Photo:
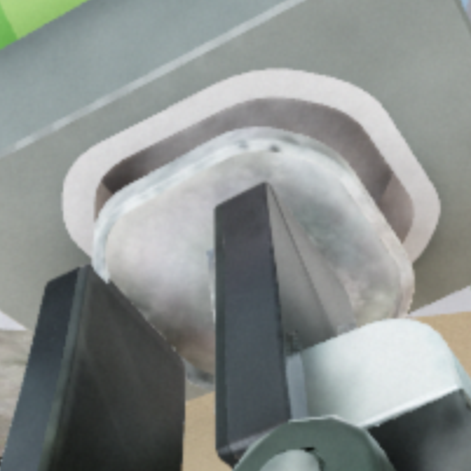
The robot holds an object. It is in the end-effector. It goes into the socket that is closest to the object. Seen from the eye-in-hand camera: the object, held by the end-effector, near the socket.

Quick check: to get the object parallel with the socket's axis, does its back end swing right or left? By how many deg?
0°

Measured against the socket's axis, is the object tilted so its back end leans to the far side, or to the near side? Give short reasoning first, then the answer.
Leading end at [256, 268]
10 mm back along its center line: [266, 323]
If it were straight, that would be at [269, 335]
The difference has a component of 10.6 px to the near side
At about 4.28 px/mm, that's 10.6 / 4.28 = 2.5 mm
Its back end leans asin(2.5 / 10) = 14° that way, so its leading end points to the far side
Answer: Near side

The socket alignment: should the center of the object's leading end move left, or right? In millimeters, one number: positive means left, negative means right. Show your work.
Leading end at [256, 268], socket at [261, 224]
Gap along the axis ≈ 7.3 mm
Pushed straight in, it lands at [248, 224]
Its miss has a component of 13.2 px left
Scale that way ≈ 7.67 px/mm
Offset = 13.2 / 7.67 = 1.7 mm
Answer: -1.7
